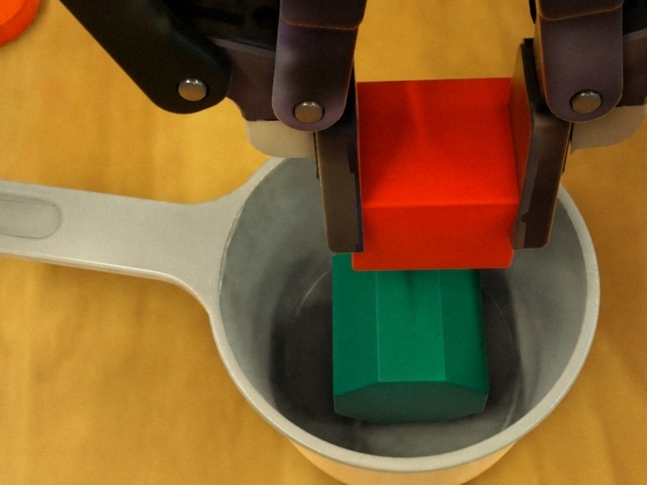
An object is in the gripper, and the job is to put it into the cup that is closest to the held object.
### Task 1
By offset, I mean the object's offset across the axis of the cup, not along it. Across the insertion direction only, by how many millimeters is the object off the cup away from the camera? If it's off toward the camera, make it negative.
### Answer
+12.3 mm

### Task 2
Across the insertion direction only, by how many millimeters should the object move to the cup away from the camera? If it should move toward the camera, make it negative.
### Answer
-12.3 mm

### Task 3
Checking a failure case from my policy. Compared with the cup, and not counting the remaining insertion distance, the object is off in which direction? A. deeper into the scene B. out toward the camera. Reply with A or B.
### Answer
A

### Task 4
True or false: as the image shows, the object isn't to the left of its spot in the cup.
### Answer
True

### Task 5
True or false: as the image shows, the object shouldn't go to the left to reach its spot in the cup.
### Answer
False

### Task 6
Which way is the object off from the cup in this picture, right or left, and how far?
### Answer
Right, 6.1 mm
